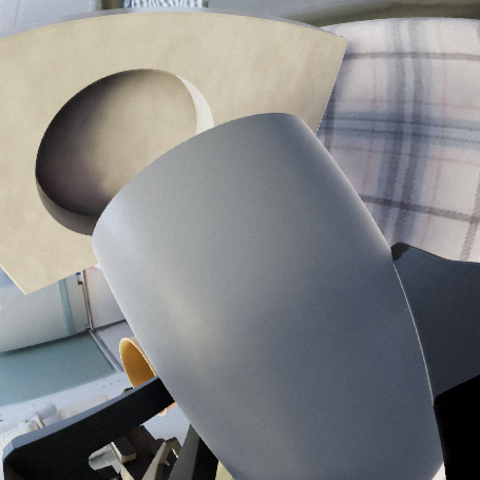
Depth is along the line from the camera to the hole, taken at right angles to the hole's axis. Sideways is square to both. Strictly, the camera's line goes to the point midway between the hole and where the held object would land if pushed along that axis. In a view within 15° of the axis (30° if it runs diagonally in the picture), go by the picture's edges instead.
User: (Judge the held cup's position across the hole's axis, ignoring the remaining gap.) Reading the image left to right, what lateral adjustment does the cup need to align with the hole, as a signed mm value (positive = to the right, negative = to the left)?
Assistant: -11.6 mm

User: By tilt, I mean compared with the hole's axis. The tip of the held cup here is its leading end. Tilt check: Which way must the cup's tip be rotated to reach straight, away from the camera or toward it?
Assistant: The tip must be rotated 15° away from the camera.

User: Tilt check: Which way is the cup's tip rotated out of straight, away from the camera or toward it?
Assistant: The tip is rotated 15° toward the camera.

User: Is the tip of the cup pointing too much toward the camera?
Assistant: Yes
